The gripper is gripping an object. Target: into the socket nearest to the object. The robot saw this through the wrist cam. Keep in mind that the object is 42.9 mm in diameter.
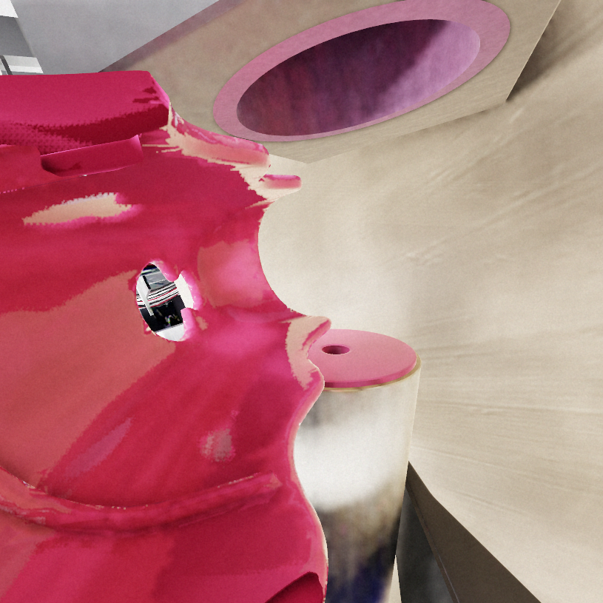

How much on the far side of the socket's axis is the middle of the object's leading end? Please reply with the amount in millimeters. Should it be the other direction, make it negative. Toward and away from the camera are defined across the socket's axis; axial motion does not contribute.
-5.7

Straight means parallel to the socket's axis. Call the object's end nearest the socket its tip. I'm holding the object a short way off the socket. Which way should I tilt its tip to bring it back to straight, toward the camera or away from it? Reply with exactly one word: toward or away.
toward

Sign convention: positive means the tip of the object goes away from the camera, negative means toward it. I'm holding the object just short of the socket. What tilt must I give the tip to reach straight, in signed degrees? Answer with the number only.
-3

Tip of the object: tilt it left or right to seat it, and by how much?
Left by 11°

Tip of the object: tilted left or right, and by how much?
Right by 11°

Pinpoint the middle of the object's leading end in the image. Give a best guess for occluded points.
[335, 348]

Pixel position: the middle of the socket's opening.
[351, 95]

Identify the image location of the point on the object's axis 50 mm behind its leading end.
[333, 496]

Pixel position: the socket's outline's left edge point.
[241, 123]

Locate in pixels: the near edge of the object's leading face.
[334, 384]

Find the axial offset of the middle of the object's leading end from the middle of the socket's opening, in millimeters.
49.9 mm

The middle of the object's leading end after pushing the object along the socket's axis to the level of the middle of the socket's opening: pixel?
[286, 101]

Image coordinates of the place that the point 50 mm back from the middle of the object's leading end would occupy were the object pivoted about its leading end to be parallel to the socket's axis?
[363, 489]
